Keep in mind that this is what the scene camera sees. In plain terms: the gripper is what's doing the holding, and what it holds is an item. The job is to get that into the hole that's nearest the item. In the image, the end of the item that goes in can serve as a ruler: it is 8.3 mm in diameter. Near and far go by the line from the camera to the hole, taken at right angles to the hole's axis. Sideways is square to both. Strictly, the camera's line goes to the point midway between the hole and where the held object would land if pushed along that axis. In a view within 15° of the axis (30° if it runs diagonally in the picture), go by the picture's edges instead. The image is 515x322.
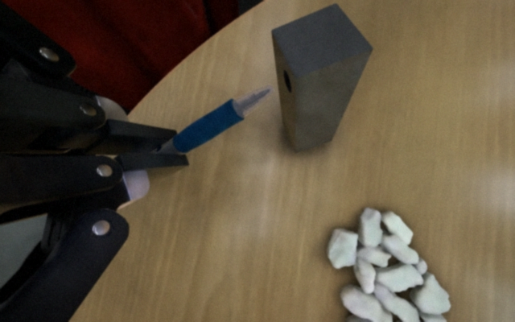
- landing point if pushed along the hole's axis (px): (287, 82)
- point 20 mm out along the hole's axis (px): (242, 99)
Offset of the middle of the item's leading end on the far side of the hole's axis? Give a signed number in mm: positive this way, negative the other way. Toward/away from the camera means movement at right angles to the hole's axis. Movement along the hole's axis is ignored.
0
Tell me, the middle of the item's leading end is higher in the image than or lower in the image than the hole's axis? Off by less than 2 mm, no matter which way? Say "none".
none
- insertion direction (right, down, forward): [0.94, -0.33, -0.08]
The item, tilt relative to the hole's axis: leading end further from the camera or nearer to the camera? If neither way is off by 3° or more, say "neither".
nearer
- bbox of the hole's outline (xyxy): [283, 69, 291, 93]
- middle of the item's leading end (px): (272, 87)
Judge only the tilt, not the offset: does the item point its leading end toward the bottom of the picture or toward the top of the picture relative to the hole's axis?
up
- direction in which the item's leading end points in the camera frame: [0.84, -0.38, -0.39]
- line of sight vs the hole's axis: 78°
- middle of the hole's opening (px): (287, 81)
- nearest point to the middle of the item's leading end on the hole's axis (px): (272, 87)
